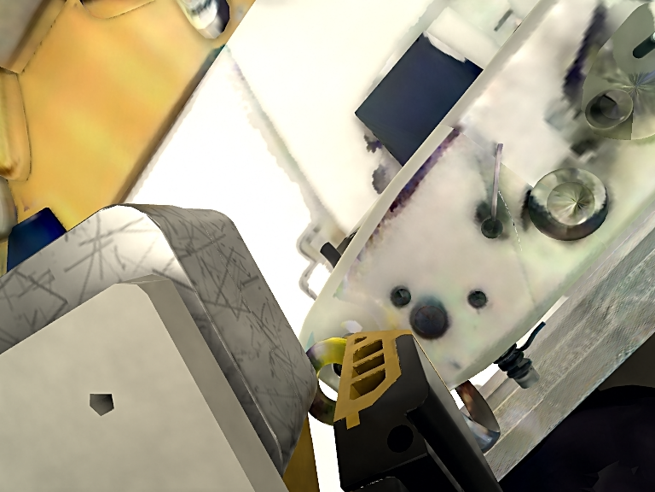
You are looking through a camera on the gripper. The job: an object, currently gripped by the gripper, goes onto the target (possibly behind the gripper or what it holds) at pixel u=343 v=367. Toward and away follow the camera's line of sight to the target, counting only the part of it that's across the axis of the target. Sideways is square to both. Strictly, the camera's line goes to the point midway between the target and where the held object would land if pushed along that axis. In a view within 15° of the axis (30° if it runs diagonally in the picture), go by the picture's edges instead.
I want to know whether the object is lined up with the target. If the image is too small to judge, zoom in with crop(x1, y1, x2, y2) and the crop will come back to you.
crop(290, 300, 440, 450)
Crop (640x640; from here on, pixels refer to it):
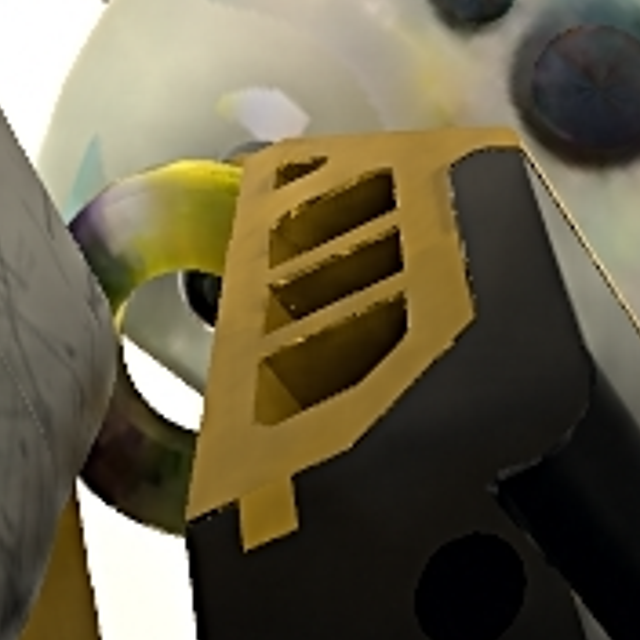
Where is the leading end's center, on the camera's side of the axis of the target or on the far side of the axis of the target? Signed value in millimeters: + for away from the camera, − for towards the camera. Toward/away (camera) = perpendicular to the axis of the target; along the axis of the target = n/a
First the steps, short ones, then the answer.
Leading end at (201, 341), target at (229, 289)
Gap along the axis ≈ 9.0 mm
Pushed straight on, it lands at (217, 309)
Its miss has a component of 22.9 px away from the camera
Scale that way ≈ 8.98 px/mm
Offset = 22.9 / 8.98 = 2.6 mm
Answer: 2.6
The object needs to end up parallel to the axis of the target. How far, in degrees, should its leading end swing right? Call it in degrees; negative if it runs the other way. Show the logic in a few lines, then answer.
Leading end at (201, 341)
10 mm back along its center line: (182, 381)
If it were straight, that would be at (182, 381)
The difference has a component of 0.3 px left
At about 10.69 px/mm, that's 0.3 / 10.69 = 0.0 mm
Its tail end leans asin(0.0 / 10) = 0° that way
Answer: 0
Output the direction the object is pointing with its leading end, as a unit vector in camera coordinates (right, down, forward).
[0.21, -0.03, 0.98]
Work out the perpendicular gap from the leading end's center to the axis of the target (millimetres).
2.6
